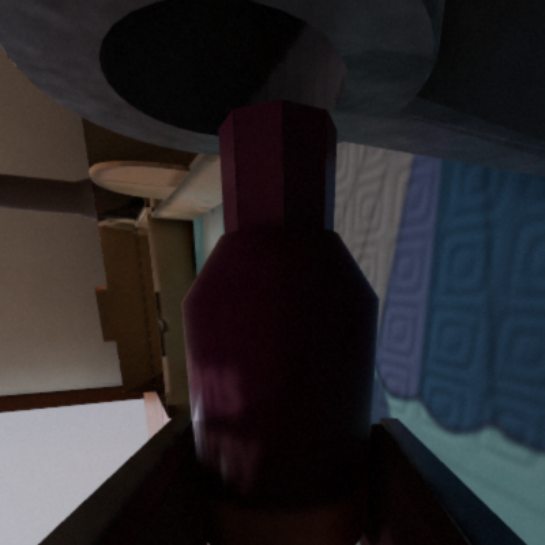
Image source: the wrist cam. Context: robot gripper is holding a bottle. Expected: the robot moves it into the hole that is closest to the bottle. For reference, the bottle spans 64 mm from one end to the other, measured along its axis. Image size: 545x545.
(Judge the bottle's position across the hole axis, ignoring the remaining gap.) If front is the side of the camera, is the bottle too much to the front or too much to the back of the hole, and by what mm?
Too much to the front, 3.8 mm.
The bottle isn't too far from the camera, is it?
No, it isn't.
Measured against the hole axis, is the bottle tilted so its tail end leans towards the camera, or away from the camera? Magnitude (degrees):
towards, 1 degree
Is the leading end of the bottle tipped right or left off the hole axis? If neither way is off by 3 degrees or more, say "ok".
ok
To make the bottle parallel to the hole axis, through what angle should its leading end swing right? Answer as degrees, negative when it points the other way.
+1
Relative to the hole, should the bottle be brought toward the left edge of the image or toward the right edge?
It should be brought toward the left edge.
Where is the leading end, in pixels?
[278, 129]
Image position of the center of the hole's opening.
[228, 88]
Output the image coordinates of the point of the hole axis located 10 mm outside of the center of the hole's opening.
[231, 174]
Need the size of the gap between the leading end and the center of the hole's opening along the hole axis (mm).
5.7 mm
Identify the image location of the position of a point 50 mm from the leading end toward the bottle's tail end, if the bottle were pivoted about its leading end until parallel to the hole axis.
[277, 464]
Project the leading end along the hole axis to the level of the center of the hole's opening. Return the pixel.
[278, 75]
